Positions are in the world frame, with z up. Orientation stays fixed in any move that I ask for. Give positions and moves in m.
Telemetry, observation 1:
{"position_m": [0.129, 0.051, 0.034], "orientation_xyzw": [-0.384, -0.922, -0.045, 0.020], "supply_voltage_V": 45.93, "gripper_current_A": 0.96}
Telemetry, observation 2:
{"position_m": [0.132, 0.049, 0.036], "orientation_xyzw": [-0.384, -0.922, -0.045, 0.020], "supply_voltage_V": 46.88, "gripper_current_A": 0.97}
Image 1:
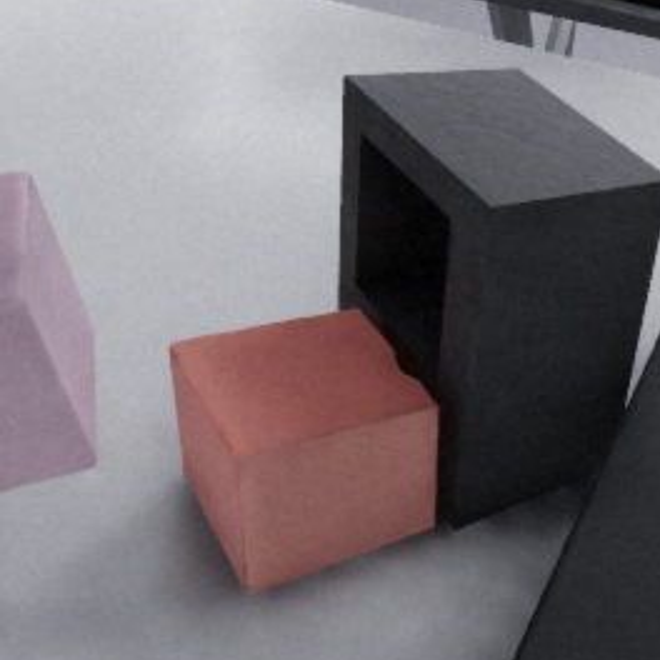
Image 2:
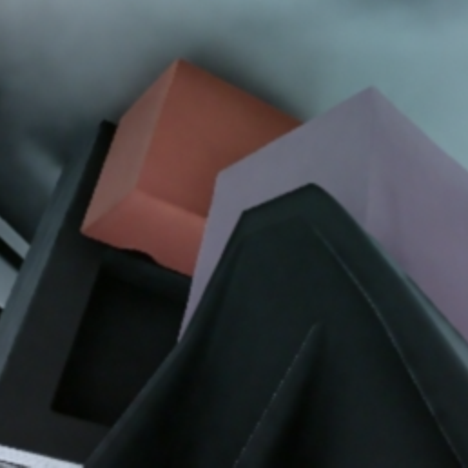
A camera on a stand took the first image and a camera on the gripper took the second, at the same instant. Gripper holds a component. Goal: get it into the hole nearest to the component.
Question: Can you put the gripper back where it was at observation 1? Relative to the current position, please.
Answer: [-0.003, 0.002, -0.002]
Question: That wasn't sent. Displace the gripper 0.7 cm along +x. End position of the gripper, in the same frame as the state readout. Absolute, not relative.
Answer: [0.139, 0.049, 0.036]
